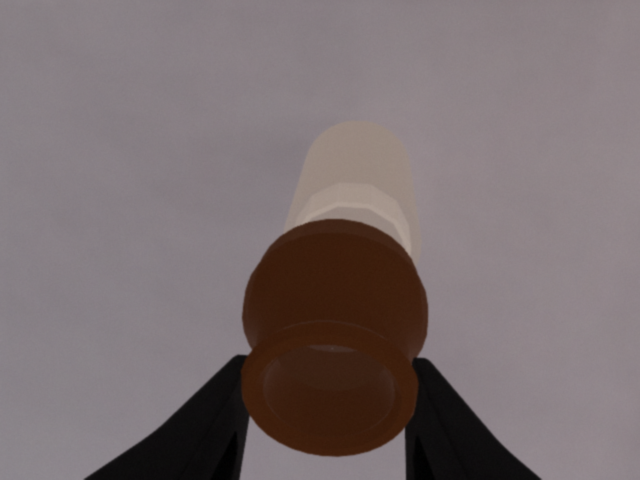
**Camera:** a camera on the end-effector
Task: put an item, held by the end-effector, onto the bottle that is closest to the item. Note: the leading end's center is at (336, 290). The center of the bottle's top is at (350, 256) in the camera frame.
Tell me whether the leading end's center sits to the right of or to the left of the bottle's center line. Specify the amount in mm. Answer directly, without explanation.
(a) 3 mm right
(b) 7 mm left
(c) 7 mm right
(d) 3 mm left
d
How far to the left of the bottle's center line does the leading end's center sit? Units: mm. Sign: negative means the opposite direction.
+3
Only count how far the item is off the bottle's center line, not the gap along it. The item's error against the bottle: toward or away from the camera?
Toward
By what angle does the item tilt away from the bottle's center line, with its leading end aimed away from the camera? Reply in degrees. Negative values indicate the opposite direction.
-1
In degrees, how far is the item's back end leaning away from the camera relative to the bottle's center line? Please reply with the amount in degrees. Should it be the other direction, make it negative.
+1
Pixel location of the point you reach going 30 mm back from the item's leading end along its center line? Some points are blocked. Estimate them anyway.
(329, 384)
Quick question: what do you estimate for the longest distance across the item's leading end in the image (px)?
164 px
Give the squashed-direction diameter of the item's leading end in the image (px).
132 px
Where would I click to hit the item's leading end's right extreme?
(418, 298)
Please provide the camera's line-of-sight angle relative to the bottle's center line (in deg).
31°
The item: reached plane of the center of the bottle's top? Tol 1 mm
No
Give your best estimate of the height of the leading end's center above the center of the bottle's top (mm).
28 mm
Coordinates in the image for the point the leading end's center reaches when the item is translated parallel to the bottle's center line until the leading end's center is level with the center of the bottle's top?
(342, 234)
